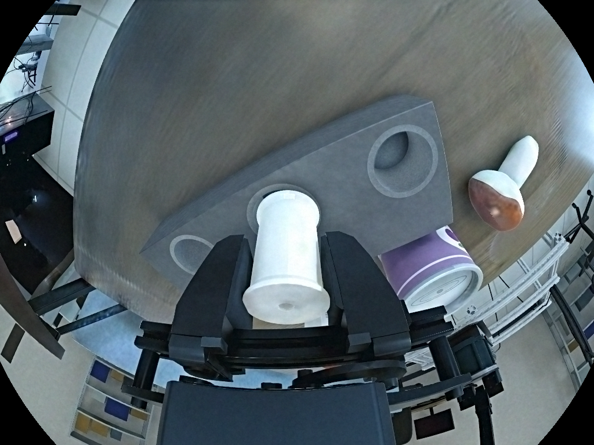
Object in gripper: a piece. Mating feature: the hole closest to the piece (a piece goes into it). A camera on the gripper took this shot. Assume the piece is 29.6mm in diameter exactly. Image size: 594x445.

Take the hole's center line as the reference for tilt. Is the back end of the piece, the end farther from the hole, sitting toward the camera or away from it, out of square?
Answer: Away from it
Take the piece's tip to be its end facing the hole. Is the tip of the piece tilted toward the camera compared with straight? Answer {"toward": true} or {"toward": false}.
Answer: {"toward": true}
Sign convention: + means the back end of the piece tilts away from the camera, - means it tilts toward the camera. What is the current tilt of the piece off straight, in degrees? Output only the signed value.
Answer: +5
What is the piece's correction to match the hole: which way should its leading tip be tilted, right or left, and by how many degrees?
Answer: Right, 2 degrees
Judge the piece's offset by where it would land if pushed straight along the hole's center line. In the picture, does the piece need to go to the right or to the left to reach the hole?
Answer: It needs to go to the left.
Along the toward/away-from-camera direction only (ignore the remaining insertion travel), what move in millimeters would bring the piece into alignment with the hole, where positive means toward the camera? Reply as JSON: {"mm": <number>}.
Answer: {"mm": -3.0}
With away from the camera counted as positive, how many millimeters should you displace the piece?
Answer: 3.0 mm
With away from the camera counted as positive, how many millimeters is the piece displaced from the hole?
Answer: -3.0 mm
